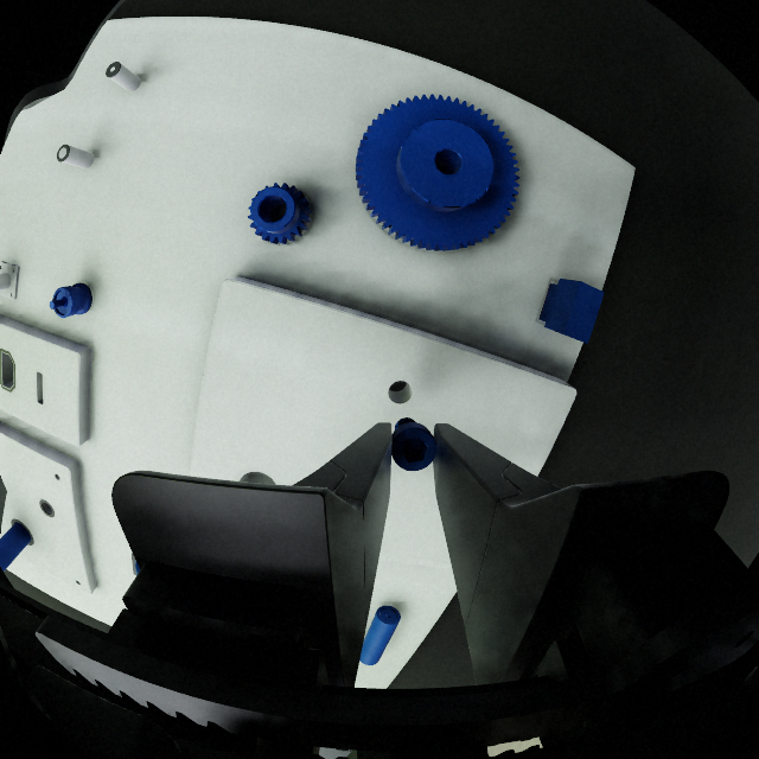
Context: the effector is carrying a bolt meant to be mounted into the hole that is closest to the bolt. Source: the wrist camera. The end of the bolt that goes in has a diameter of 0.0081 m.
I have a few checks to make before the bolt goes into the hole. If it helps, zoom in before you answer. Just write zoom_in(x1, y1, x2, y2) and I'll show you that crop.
zoom_in(320, 370, 460, 510)
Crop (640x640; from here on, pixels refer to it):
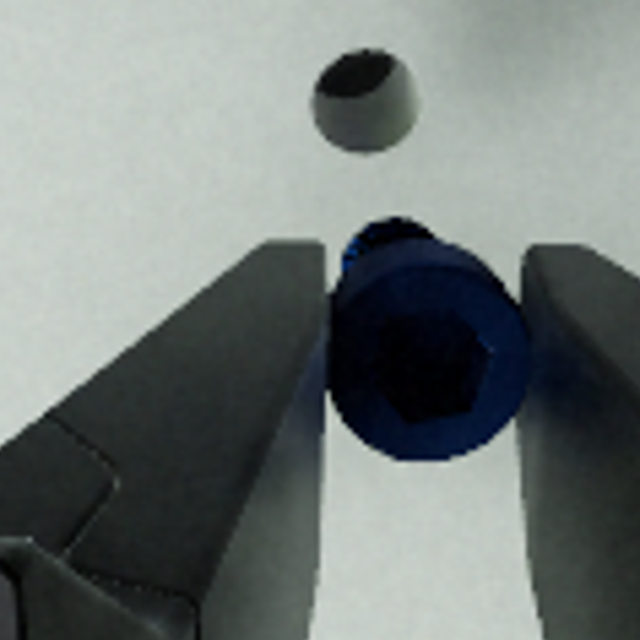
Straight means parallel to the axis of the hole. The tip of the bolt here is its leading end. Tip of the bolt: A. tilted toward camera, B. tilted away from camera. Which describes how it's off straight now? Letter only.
B
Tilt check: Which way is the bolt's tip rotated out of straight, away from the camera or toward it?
The tip is rotated 13.3° away from the camera.
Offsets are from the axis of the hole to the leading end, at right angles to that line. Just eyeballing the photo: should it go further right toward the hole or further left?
It should go further right.
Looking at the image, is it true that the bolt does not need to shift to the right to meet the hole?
No
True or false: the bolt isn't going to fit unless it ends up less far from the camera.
True
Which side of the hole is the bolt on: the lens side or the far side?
the far side
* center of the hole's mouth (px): (367, 102)
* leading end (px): (392, 268)
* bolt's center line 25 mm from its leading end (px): (424, 351)
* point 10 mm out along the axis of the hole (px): (383, 145)
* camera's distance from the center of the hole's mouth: 14.5 cm
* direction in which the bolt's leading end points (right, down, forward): [-0.01, -0.08, 1.00]
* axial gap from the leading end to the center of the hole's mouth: 16 mm
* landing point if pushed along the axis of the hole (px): (366, 189)
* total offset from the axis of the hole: 8 mm
